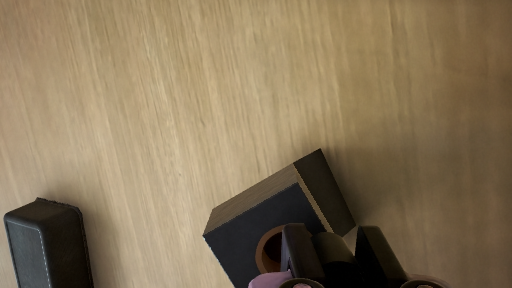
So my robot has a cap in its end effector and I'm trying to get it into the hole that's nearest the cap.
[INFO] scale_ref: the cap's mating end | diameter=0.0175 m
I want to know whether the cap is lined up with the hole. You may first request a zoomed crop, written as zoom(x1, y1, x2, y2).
zoom(240, 98, 430, 288)
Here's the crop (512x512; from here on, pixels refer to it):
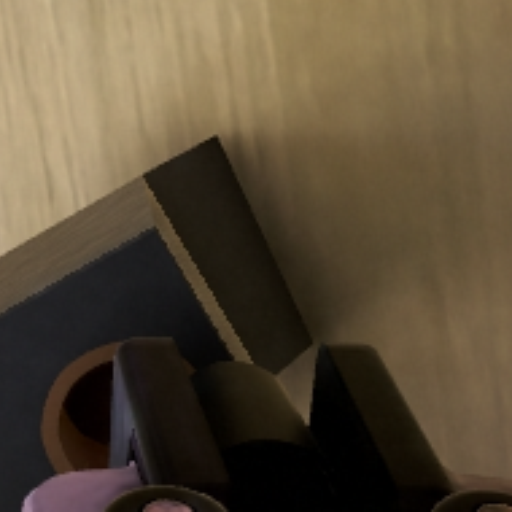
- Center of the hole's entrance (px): (129, 426)
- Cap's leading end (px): (228, 417)
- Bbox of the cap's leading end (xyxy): [165, 359, 292, 474]
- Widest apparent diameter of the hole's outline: 143 px
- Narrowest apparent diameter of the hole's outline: 136 px
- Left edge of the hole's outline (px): (59, 440)
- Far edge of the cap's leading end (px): (239, 473)
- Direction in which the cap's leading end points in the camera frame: [-0.04, -0.28, 0.96]
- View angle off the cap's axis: 29.0°
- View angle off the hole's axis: 20.1°
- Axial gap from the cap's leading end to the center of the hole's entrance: 7.8 mm
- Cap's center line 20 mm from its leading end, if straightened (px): (248, 481)
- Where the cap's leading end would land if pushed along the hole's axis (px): (222, 396)

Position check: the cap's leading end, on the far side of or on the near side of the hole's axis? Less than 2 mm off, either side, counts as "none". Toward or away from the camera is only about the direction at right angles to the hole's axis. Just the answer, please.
none

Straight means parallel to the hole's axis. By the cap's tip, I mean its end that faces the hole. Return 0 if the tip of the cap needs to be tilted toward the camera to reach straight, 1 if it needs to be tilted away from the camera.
1

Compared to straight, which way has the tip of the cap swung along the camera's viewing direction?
Toward the camera

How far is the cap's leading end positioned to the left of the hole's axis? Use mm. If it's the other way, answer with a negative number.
-12.4

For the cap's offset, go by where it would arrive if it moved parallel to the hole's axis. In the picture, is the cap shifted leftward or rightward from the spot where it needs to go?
It's shifted rightward.

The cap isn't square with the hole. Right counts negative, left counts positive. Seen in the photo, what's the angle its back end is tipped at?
-1.5°

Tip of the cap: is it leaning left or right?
Left.
